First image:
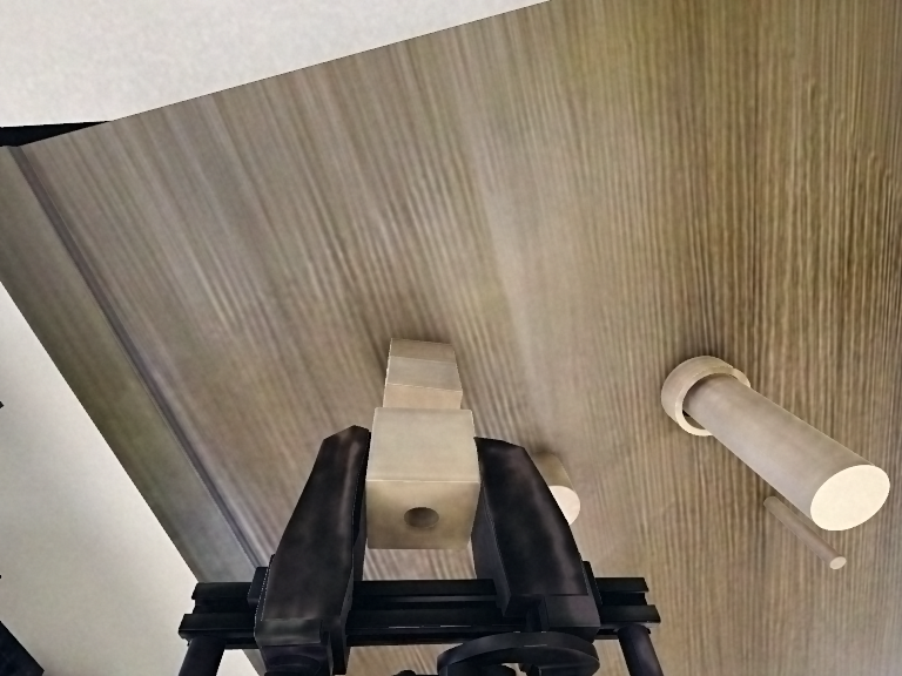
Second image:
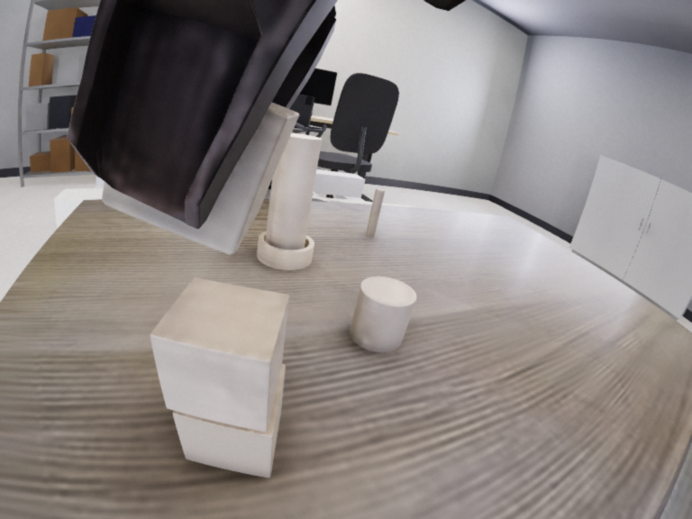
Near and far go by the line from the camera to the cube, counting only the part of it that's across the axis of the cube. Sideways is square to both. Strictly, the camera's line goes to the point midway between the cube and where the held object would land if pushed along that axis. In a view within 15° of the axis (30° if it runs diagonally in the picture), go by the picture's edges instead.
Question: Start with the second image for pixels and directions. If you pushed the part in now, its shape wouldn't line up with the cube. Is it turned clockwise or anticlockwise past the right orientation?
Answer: It's turned anticlockwise past it.

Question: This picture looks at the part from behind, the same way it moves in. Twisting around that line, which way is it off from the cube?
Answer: Counterclockwise.

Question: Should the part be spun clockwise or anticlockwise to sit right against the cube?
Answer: clockwise

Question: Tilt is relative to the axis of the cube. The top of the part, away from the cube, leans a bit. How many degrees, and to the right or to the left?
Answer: 13° to the right

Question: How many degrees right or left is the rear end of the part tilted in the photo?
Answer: 13° right.

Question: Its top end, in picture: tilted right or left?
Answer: right

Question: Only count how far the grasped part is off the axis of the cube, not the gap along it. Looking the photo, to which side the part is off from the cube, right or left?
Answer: Left

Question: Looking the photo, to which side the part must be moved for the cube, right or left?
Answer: Right

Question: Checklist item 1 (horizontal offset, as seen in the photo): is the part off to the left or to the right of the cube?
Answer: Left
